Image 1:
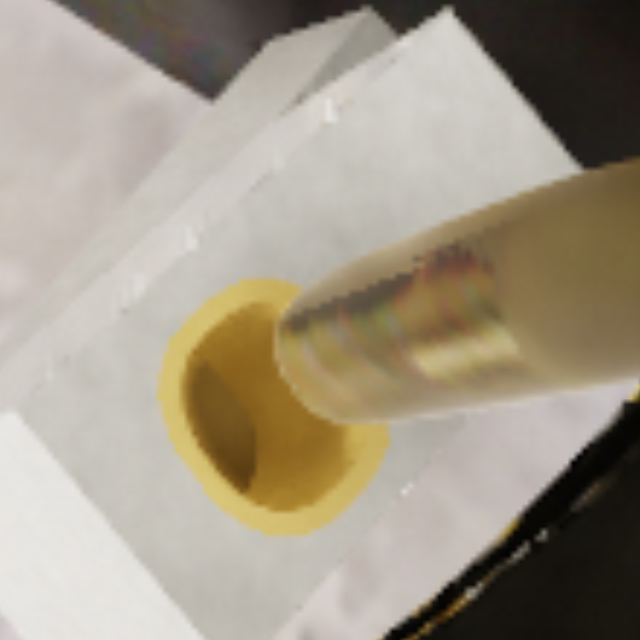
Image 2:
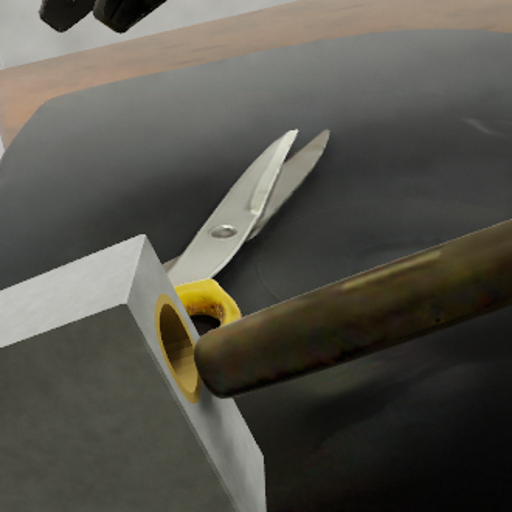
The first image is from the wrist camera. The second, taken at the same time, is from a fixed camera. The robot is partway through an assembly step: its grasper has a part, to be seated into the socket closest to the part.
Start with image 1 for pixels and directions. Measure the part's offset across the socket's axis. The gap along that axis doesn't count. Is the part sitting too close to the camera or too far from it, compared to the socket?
Too far
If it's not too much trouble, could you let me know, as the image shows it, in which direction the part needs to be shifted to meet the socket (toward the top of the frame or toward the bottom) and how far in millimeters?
Toward the bottom of the frame, 2.5 mm
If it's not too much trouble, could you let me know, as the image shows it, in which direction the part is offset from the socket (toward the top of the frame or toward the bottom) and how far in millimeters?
Toward the top of the frame, 2.5 mm
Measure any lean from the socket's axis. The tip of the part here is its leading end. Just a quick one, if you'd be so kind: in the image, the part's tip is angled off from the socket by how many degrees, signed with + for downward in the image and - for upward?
-2°
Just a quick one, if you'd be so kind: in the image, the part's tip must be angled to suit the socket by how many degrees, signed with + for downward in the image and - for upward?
+2°
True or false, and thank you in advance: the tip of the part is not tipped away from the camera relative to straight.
False
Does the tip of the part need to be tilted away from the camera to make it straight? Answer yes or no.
no
